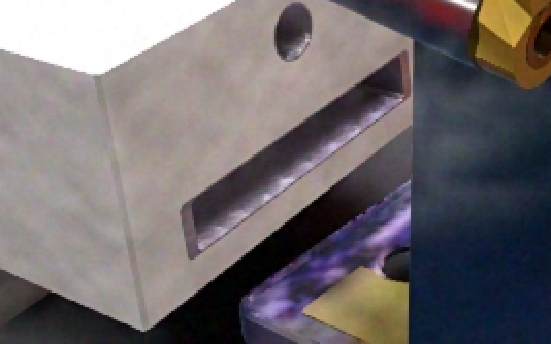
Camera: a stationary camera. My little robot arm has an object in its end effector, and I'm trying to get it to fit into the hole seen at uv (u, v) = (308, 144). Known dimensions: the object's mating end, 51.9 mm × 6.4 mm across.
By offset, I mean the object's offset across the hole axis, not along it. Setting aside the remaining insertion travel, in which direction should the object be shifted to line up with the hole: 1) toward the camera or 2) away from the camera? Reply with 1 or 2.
1
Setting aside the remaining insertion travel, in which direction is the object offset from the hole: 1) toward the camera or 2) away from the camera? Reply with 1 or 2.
2
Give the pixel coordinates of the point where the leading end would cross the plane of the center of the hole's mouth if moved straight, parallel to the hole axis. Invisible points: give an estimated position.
[330, 242]
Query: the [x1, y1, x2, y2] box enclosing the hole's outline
[190, 54, 404, 252]
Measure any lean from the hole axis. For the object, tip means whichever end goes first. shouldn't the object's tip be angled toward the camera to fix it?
yes
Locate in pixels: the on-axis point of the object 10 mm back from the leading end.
[382, 262]
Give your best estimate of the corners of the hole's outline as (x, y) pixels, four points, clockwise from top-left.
[190, 202], [400, 54], [404, 98], [199, 252]
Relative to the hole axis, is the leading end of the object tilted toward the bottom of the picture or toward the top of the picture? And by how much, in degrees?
Up, 1.7 degrees
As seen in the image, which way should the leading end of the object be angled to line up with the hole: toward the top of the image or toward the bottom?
bottom
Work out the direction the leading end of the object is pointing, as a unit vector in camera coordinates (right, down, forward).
[-0.76, -0.13, 0.64]
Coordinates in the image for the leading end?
[338, 244]
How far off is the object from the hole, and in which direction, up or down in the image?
14 mm down
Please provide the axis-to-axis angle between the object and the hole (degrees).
4.3 degrees
